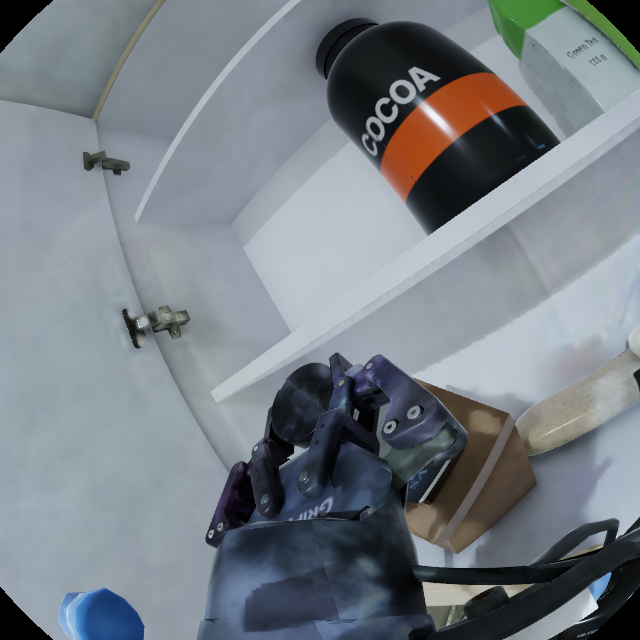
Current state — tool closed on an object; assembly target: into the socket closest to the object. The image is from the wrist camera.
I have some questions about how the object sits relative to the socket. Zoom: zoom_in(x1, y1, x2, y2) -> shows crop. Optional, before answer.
zoom_in(220, 310, 550, 640)
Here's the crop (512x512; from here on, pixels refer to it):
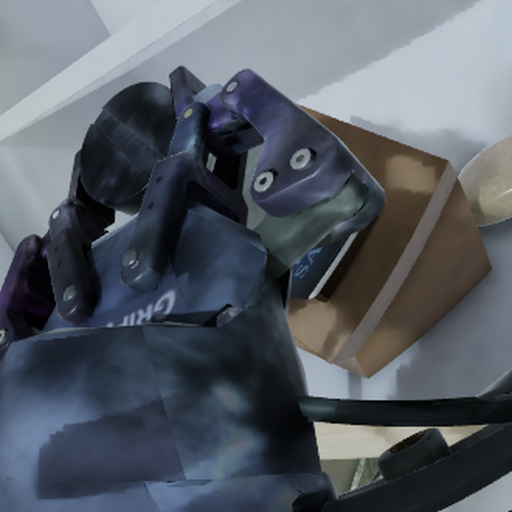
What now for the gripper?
Swing the object's rear end 3° toward the bottom of the picture, pivoting on its leading end. Move the object 4.3 mm to the near side. Then slide it straight in.
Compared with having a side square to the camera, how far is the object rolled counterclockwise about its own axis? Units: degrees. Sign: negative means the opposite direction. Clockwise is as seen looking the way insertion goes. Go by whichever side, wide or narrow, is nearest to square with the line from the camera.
-5
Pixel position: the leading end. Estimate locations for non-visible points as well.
(302, 229)
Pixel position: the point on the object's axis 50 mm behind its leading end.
(268, 212)
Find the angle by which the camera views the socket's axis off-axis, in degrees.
26°
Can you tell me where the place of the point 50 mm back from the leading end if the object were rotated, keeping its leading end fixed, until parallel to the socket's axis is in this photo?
(266, 216)
